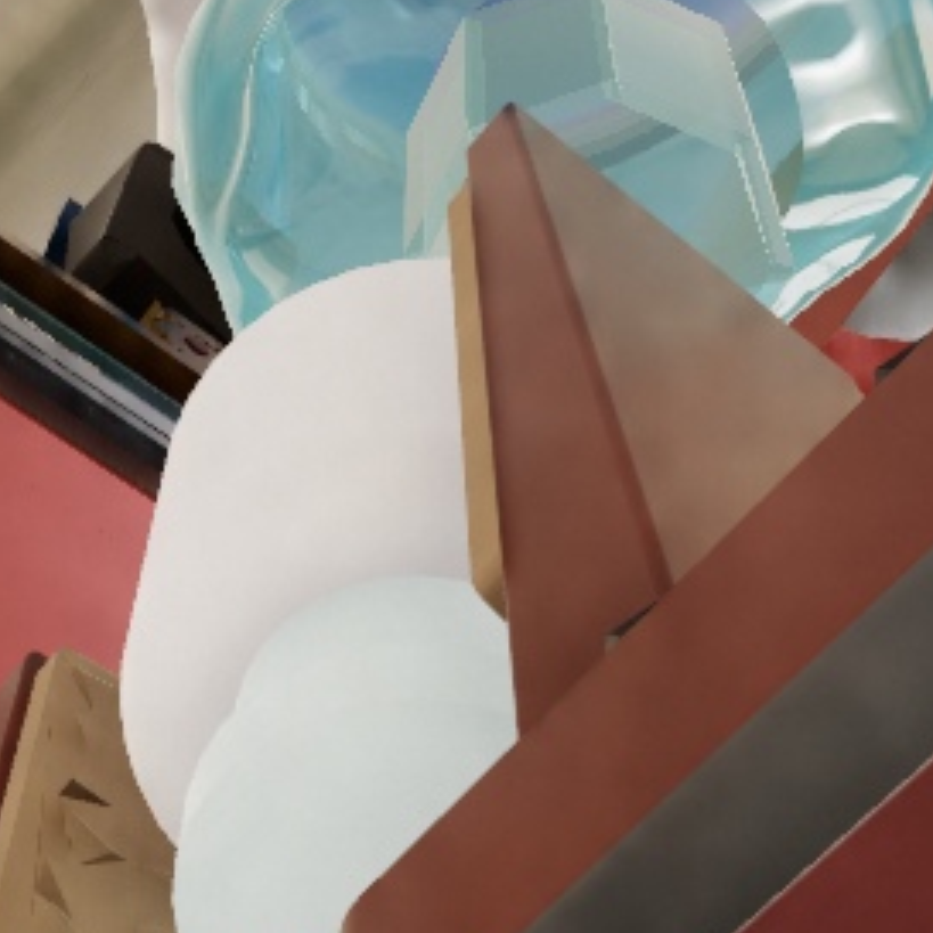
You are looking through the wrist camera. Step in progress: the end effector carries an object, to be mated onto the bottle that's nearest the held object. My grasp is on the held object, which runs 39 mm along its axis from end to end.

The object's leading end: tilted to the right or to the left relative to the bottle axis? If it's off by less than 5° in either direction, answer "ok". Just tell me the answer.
ok

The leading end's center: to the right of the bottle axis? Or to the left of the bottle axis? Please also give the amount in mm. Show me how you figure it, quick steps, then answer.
Leading end at x=439, y=519, bottle at x=599, y=263
Gap along the axis ≈ 28.2 mm
Pushed straight on, it lands at x=440, y=287
Its miss has a component of 160.4 px to the left
Scale that way ≈ 15.2 px/mm
Offset = 160.4 / 15.2 = 10.6 mm
Answer: 10.6 mm left

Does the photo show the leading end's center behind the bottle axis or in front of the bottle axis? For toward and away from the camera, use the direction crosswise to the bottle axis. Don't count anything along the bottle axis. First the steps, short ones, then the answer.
Leading end at x=439, y=519, bottle at x=599, y=263
Gap along the axis ≈ 28.2 mm
Pushed straight on, it lands at x=440, y=287
Its miss has a component of 13.1 px away from the viewer
Scale that way ≈ 13.61 px/mm
Offset = 13.1 / 13.61 = 1.0 mm
Answer: Behind

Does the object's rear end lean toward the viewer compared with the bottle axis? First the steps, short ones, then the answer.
If it were straight, the object would be seen about 33° from end-on
It's seen about 27° from end-on
Its rear end leans 33 - 27 = 6° toward the viewer, so its leading end points away from the viewer
Answer: Yes
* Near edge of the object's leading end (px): x=417, y=258
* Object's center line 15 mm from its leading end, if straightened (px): x=438, y=682
